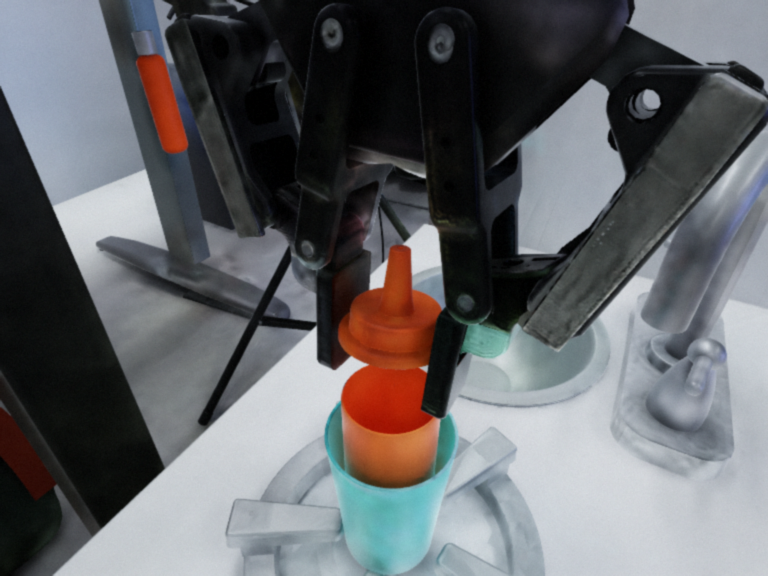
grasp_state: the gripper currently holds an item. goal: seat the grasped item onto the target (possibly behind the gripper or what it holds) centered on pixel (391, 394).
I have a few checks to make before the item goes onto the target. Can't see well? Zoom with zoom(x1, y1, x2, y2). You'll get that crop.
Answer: zoom(250, 260, 550, 560)
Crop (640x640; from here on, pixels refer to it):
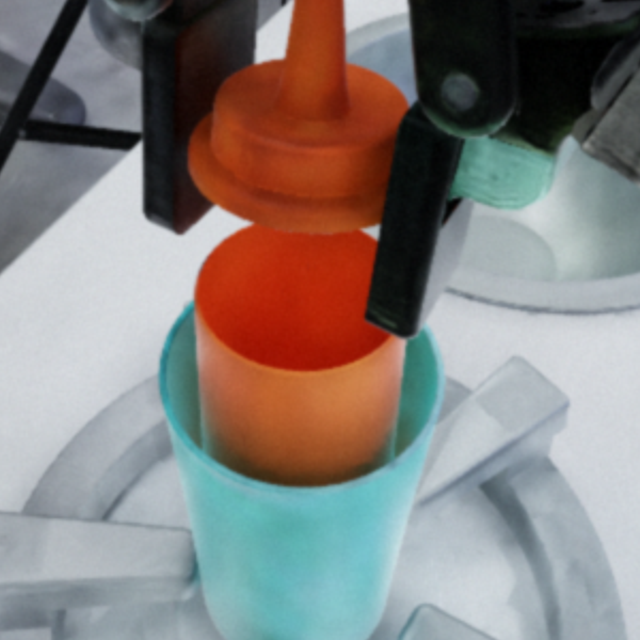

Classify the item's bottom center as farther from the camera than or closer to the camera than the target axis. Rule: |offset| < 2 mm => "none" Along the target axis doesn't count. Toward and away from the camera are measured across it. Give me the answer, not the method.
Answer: none

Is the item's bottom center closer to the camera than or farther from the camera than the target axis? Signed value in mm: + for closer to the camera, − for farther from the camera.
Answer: 0

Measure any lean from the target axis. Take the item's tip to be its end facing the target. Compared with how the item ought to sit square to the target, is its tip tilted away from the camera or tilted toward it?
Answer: Toward it

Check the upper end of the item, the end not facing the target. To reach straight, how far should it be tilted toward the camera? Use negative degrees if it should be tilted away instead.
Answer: 8.3°
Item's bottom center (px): (308, 163)
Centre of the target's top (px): (302, 286)
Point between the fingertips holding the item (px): (301, 249)
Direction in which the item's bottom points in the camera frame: [-0.05, 0.90, 0.44]
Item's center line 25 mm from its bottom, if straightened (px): (313, 20)
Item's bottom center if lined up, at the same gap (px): (306, 164)
